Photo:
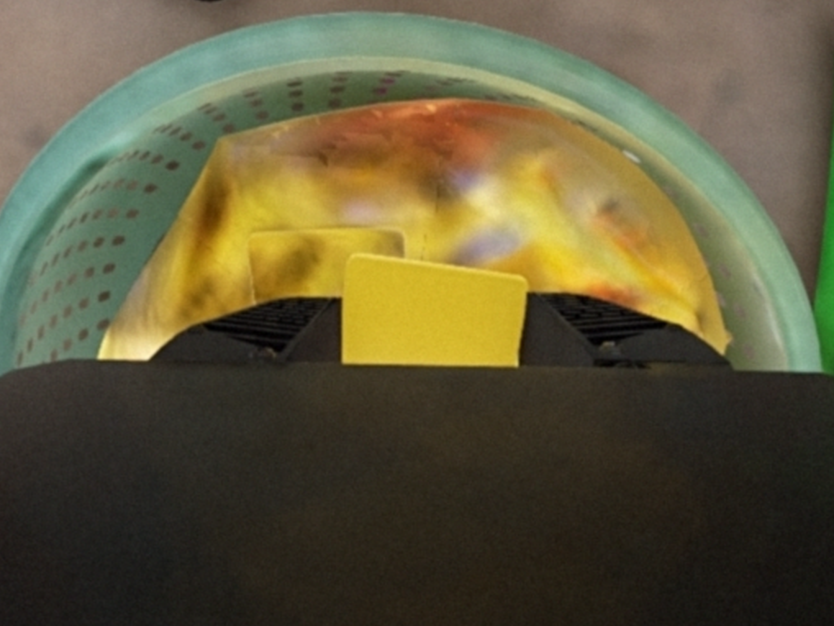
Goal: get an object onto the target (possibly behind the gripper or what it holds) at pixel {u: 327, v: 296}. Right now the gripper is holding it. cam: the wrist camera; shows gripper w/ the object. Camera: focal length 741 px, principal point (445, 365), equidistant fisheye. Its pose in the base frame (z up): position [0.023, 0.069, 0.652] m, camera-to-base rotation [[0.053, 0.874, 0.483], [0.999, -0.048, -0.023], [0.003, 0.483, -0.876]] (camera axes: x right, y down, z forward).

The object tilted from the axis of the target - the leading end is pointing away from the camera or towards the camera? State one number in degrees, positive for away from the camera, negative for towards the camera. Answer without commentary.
14
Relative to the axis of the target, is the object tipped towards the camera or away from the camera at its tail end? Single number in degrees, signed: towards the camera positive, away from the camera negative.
14
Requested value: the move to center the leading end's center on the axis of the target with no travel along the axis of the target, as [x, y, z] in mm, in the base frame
[-2.3, -25.9, 0.0]
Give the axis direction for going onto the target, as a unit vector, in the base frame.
[0.00, 0.00, -1.00]
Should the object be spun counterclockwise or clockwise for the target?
Counterclockwise
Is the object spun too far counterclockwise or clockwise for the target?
Clockwise
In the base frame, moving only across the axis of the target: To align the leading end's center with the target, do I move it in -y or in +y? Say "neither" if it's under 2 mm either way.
-y
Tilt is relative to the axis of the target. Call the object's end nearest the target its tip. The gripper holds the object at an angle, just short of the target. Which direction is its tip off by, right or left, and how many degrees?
Right, 3 degrees
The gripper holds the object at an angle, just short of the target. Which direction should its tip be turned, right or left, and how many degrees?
Left, 3 degrees
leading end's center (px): (429, 332)
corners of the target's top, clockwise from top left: (244, 240), (403, 233), (409, 350), (259, 353)
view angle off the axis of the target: 25 degrees
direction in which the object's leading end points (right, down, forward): [0.00, -0.25, 0.97]
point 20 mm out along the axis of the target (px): (315, 331)
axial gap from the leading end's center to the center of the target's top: 1.91 cm
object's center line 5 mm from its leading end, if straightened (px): (429, 342)
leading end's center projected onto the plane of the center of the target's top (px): (430, 298)
